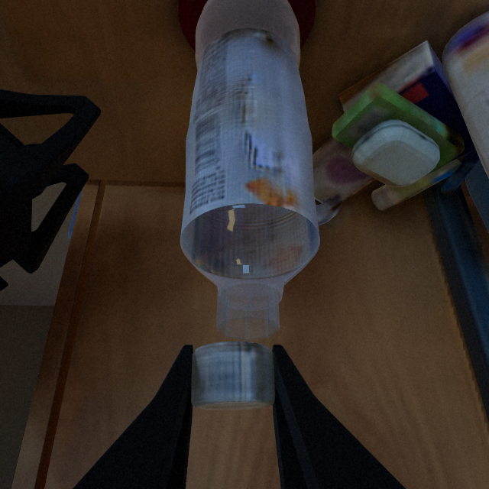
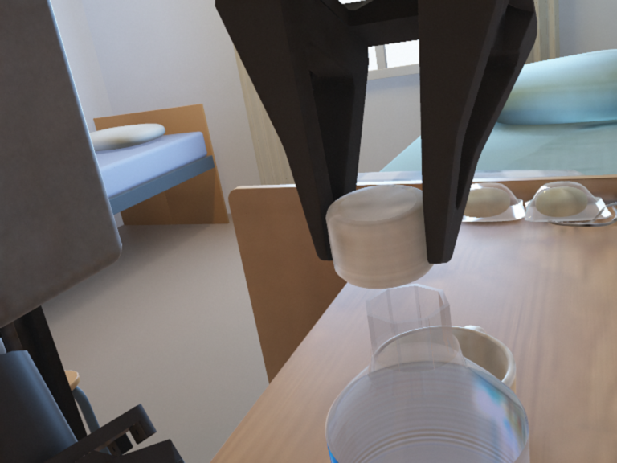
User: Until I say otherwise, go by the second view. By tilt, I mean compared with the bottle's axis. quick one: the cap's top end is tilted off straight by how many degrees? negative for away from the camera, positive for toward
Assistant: +7°

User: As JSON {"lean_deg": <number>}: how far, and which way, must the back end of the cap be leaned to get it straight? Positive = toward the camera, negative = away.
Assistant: {"lean_deg": -7}

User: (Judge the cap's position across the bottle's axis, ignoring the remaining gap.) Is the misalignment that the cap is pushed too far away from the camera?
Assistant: Yes

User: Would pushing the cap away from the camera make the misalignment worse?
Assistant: Yes

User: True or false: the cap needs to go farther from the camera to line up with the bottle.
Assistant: False

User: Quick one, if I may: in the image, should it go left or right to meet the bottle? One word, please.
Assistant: right

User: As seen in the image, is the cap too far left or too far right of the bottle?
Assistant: Too far left
